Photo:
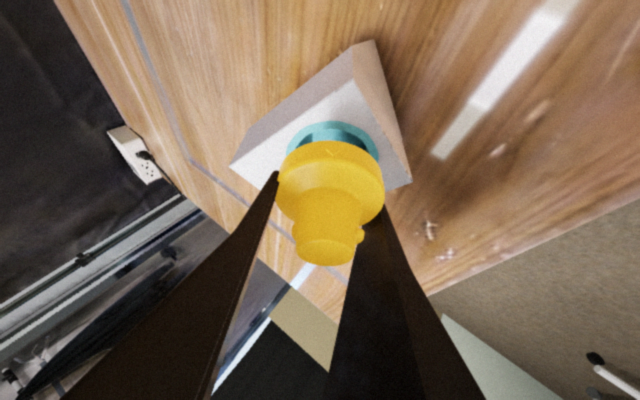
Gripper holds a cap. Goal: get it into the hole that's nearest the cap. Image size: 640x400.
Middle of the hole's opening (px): (331, 162)
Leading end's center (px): (329, 183)
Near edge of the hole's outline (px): (333, 128)
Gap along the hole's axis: 32 mm
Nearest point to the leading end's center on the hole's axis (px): (328, 209)
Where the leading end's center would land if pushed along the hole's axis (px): (332, 136)
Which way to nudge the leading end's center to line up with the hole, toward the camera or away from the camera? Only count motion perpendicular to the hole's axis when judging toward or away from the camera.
Away
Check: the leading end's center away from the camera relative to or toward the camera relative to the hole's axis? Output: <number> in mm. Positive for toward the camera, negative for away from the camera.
17
